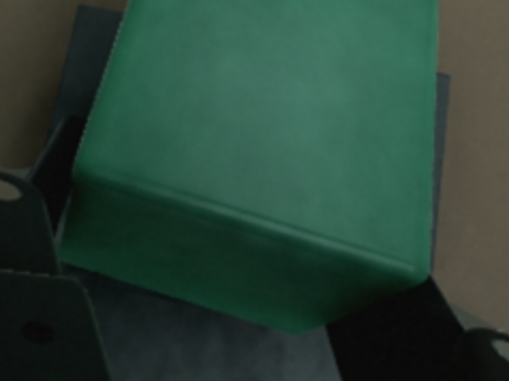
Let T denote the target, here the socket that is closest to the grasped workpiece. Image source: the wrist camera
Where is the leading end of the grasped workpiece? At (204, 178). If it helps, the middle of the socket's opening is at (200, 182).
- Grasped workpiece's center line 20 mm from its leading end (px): (229, 142)
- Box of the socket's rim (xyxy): [63, 51, 329, 328]
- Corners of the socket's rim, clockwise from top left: (113, 51), (329, 93), (297, 328), (63, 277)
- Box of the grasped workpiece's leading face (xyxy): [51, 44, 331, 339]

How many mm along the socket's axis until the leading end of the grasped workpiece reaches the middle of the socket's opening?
Unclear when looking along the axis: probably 2 to 19 mm. A look from the side would help.
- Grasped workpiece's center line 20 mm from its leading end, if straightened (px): (210, 172)
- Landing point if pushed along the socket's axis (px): (201, 180)
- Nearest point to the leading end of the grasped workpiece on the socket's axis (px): (203, 180)

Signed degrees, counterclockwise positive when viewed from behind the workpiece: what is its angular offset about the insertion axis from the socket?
-5

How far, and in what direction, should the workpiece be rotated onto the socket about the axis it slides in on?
5 degrees counterclockwise

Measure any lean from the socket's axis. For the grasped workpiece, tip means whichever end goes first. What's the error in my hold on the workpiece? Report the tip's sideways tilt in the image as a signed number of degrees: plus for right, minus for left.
-11°

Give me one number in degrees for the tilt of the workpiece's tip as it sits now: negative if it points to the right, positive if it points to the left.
+11°

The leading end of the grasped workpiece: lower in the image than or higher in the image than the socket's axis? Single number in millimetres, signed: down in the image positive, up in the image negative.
-0.4

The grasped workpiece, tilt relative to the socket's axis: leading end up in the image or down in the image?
Down

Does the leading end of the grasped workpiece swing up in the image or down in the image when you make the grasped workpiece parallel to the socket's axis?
Up
